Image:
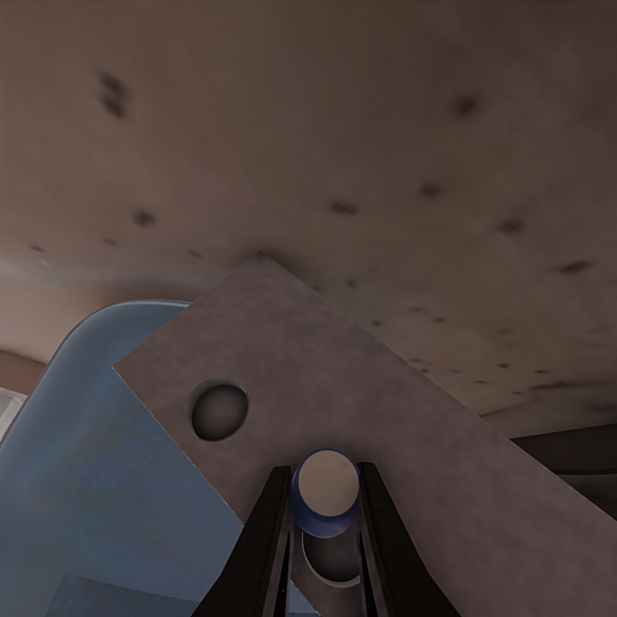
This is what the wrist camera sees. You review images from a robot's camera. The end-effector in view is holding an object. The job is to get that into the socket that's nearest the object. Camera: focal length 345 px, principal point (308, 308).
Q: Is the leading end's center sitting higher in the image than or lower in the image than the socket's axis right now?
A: Higher
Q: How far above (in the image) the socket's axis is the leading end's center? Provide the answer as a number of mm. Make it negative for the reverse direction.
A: 11.0
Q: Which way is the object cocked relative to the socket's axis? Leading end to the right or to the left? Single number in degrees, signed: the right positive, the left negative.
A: -3.5
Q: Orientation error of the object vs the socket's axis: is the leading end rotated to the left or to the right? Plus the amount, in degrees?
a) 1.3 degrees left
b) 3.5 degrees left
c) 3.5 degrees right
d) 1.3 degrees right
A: b
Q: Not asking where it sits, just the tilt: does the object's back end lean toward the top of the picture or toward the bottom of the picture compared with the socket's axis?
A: Up
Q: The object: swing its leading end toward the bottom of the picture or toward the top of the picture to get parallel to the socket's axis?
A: Up
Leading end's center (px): (323, 496)
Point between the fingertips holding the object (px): (323, 476)
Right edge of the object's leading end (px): (358, 496)
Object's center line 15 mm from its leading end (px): (328, 482)
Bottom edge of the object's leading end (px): (324, 538)
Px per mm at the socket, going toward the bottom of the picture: 3.9
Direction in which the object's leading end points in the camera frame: [-0.05, 0.65, 0.76]
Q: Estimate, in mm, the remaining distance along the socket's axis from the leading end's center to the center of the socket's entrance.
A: Hard to tell from nearly end-on: about 10 to 24 mm. A side view would settle it.
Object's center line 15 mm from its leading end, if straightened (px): (325, 493)
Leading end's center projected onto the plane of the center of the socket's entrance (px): (321, 498)
